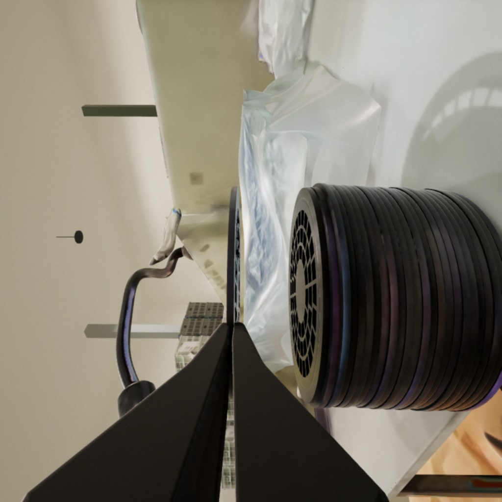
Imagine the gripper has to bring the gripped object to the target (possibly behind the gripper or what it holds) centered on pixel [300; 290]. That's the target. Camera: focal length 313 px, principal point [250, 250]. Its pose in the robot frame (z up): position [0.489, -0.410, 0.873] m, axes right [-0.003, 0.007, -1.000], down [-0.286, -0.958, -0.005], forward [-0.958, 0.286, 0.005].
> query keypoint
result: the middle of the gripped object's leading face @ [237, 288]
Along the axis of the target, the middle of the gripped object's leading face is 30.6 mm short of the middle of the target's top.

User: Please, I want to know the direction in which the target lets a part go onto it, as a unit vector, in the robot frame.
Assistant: [0.00, 0.00, -1.00]
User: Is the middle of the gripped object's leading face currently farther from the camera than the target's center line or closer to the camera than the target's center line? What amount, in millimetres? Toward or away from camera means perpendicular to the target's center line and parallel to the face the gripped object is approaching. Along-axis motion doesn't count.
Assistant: Can't tell exactly from this view: probably between 10.0 mm closer and 4.0 mm farther. A closer look or another angle would help.
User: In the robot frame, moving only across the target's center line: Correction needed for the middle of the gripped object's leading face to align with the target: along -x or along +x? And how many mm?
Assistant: Unclear from this view: somewhere between 1.0 mm -x and 9.0 mm +x. I'd look again from closer, or from another side.
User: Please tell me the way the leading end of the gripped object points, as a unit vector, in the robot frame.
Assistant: [-0.02, 0.01, -1.00]
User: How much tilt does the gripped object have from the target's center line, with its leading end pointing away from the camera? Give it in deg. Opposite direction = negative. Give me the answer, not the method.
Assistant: +1
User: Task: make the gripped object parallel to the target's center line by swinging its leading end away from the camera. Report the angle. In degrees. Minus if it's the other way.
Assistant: -1
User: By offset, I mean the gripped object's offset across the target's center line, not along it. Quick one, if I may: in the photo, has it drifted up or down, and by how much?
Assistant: Up, 0.9 mm
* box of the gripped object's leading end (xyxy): [233, 186, 240, 400]
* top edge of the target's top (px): [298, 192]
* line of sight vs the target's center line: 81°
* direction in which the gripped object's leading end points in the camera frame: [1.00, 0.00, 0.01]
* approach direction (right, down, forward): [1.00, 0.01, -0.01]
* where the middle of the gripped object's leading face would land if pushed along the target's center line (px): [299, 289]
